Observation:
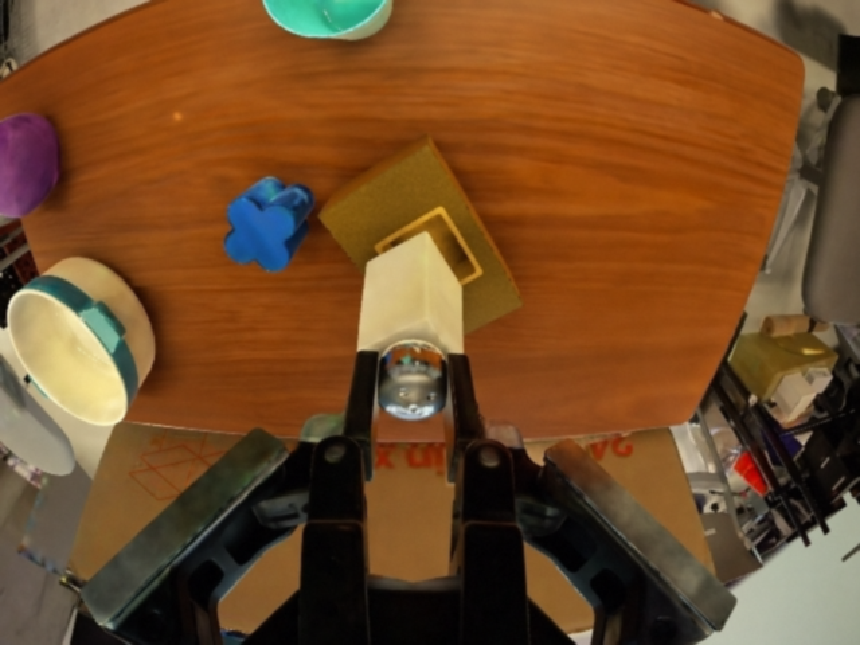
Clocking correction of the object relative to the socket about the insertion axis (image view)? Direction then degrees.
CCW 1.9 deg

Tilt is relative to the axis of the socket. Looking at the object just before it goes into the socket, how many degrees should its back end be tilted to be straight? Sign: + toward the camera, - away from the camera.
+3.8°

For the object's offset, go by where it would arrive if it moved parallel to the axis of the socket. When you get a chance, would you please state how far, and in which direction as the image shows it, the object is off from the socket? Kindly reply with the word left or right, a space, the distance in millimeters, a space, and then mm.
left 7.0 mm

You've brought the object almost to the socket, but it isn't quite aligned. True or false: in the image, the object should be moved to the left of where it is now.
False

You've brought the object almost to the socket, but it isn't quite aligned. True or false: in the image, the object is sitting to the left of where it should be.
True

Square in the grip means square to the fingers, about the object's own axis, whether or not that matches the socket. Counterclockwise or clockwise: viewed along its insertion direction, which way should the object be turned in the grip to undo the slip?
It should be turned clockwise in the grip.

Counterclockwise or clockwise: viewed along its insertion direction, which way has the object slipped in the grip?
It has slipped counterclockwise in the grip.

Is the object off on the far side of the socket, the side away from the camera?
Yes

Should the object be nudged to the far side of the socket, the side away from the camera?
No

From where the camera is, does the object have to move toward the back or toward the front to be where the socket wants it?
front
